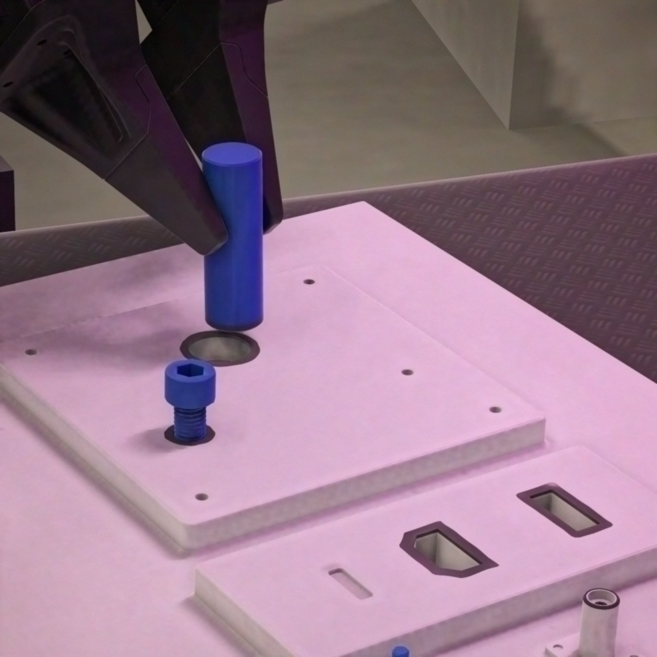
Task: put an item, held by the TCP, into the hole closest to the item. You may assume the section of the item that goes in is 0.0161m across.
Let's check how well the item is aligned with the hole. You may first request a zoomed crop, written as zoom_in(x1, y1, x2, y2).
zoom_in(50, 110, 410, 470)
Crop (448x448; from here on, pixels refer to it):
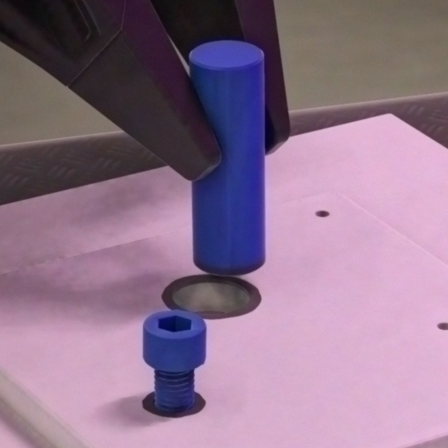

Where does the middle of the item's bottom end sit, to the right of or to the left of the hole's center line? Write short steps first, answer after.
Bottom at (229, 261), hole at (211, 296)
Gap along the axis ≈ 6.2 mm
Pushed straight in, it lands at (228, 286)
Its miss has a component of 17.8 px to the right
Scale that way ≈ 4.52 px/mm
Offset = 17.8 / 4.52 = 3.9 mm
=> Right

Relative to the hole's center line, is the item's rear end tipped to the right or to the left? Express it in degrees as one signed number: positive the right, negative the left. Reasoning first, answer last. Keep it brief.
Bottom at (229, 261)
30 mm back along its center line: (228, 137)
If it were straight, that would be at (231, 137)
The difference has a component of 3.8 px to the left
At about 4.61 px/mm, that's 3.8 / 4.61 = 0.8 mm
Its rear end leans asin(0.8 / 30) = 2° that way, so its bottom points to the right
=> -2

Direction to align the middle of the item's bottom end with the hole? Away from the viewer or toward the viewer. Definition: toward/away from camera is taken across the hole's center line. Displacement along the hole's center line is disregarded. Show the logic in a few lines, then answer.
Bottom at (229, 261), hole at (211, 296)
Gap along the axis ≈ 6.2 mm
Pushed straight in, it lands at (228, 286)
Its miss has a component of 10.5 px away from the viewer
Scale that way ≈ 2.04 px/mm
Offset = 10.5 / 2.04 = 5.1 mm
=> Toward

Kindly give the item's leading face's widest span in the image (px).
73

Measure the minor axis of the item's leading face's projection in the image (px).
32

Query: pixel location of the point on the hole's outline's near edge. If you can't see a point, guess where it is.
(210, 314)

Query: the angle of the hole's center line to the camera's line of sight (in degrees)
63

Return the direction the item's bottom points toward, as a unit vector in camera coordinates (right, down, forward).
[-0.01, 0.89, 0.45]

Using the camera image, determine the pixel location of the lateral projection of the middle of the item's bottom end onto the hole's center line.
(211, 271)

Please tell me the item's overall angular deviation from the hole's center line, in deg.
2
